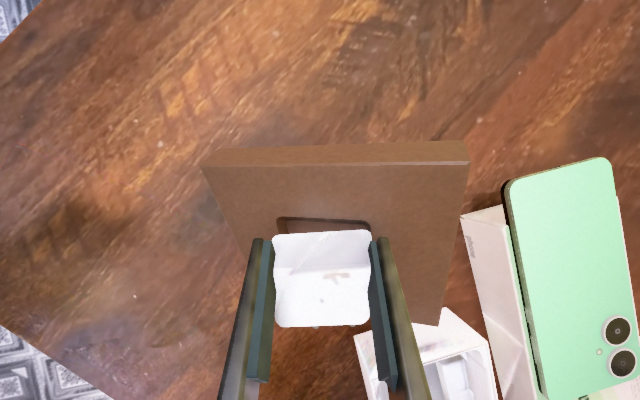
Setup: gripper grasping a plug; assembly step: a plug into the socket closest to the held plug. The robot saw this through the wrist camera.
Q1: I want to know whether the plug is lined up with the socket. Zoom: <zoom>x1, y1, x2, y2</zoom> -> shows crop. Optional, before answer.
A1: <zoom>220, 170, 390, 340</zoom>
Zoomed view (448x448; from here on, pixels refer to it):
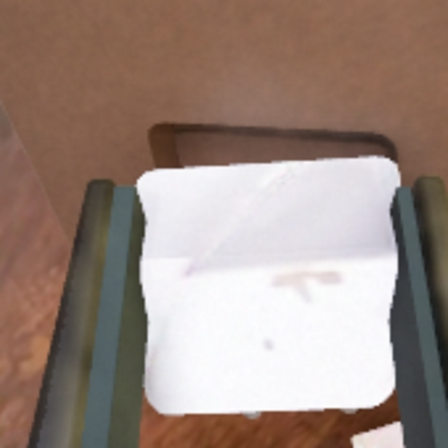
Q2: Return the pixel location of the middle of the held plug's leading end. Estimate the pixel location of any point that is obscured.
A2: (267, 239)
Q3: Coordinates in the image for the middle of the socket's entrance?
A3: (274, 215)
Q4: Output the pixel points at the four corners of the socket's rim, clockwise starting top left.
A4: (130, 120), (393, 133), (404, 302), (185, 276)
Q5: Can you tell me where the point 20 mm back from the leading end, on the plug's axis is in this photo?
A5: (267, 337)
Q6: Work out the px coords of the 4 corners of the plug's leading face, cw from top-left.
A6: (123, 165), (392, 149), (388, 302), (167, 312)
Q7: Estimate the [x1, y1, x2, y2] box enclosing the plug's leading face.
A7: [123, 149, 392, 312]
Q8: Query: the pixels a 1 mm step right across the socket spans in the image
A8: 5.1
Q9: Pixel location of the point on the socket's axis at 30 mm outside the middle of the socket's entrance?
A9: (230, 353)
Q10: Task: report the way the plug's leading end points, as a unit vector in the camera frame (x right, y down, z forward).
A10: [0.01, -0.61, 0.79]
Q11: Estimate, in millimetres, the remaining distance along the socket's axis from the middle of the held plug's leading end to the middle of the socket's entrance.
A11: 8 mm
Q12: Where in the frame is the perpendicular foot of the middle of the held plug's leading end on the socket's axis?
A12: (263, 248)
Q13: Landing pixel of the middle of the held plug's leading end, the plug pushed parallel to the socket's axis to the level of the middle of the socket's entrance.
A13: (277, 207)
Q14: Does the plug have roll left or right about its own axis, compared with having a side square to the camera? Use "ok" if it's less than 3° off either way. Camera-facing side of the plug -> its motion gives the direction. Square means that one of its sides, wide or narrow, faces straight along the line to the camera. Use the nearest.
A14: Left
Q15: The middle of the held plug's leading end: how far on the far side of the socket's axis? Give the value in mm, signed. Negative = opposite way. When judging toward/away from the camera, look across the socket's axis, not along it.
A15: -3
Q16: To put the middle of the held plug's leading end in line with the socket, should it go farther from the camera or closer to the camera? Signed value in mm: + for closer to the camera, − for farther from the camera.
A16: -3
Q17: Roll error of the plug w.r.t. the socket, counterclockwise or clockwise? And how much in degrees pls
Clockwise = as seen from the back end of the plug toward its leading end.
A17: Clockwise, 4°
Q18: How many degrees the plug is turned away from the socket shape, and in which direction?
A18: 4° clockwise
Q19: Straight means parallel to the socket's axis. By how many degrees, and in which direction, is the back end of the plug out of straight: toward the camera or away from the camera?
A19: 3°, toward the camera
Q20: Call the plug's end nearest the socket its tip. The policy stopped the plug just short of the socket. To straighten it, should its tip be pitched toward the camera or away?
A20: Its tip should be pitched toward the camera.
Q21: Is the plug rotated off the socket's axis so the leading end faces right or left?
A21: Left
